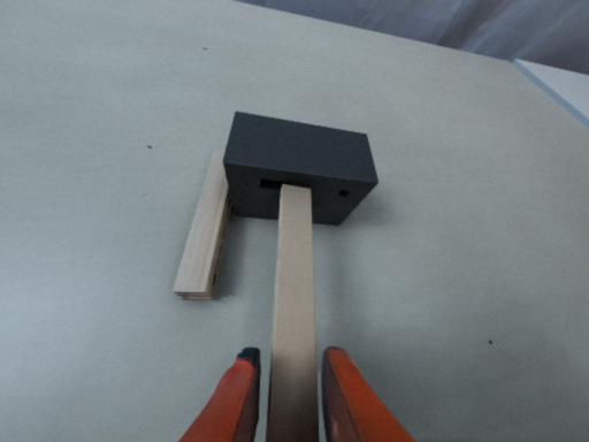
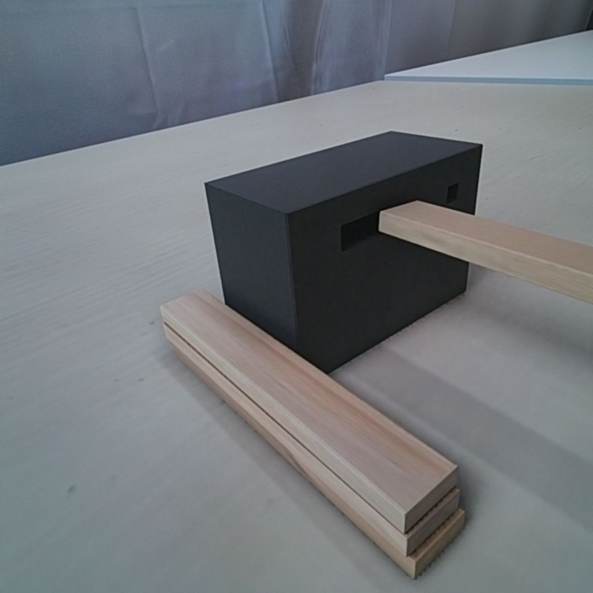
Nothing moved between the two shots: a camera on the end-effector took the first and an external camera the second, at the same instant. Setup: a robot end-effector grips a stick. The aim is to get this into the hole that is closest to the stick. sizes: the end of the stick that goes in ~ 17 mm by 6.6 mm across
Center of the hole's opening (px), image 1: (275, 185)
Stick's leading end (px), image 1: (295, 189)
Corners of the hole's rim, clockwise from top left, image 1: (259, 178), (292, 182), (290, 191), (259, 187)
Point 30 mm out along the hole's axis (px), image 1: (272, 231)
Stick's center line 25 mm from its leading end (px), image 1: (295, 227)
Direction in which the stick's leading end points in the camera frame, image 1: [0.02, -0.89, 0.46]
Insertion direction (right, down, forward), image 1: [0.01, -0.89, 0.46]
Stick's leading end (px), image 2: (398, 215)
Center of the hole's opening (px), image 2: (364, 230)
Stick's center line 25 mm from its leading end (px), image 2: (470, 236)
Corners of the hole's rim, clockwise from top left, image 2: (340, 225), (386, 207), (386, 234), (341, 253)
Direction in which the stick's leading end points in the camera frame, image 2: [-0.62, -0.35, 0.70]
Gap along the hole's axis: 3 mm
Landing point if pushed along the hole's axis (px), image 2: (391, 213)
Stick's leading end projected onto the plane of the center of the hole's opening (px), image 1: (295, 185)
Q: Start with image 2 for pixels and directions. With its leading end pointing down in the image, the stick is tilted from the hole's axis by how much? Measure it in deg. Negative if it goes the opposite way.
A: 0
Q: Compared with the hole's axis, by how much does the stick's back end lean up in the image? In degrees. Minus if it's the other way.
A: 0
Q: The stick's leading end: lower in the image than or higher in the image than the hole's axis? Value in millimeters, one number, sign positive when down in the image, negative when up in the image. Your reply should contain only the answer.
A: -7
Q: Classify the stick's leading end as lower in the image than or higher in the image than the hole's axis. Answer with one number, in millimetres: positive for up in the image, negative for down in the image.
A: 7
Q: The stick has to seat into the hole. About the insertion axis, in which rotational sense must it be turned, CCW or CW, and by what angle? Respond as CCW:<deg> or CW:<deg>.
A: CCW:4
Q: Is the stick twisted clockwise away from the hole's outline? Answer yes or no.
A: Yes
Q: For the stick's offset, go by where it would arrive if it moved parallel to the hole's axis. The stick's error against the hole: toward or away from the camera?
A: Away
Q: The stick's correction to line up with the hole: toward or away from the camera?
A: Toward
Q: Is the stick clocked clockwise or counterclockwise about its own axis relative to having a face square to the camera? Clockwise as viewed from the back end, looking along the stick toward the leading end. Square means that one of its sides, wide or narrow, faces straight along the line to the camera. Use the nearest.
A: Counterclockwise
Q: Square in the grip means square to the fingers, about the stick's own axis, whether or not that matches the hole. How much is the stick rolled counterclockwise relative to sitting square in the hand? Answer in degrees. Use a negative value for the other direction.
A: -11
